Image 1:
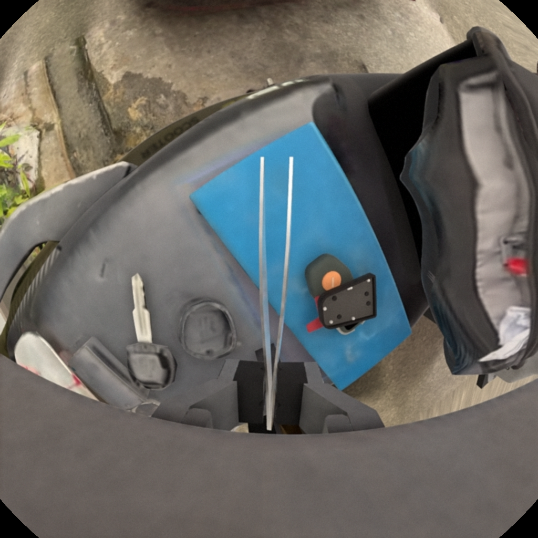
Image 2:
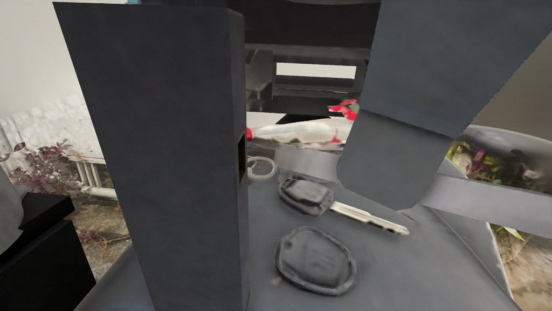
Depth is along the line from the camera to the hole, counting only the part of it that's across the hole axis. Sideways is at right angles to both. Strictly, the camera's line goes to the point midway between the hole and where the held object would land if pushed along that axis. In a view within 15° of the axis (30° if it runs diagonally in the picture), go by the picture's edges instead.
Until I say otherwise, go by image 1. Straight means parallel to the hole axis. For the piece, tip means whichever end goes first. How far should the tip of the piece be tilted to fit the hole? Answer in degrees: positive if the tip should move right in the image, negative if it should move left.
+21°
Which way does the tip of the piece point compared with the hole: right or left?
Left
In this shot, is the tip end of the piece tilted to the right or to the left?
It's tilted to the left.
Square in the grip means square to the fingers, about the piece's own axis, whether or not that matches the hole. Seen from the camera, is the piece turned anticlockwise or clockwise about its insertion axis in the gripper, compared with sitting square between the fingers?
Clockwise
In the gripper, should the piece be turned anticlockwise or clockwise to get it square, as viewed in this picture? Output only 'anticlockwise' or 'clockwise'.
anticlockwise
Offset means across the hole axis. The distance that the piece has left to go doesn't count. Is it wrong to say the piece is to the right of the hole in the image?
Yes
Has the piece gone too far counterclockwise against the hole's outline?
No
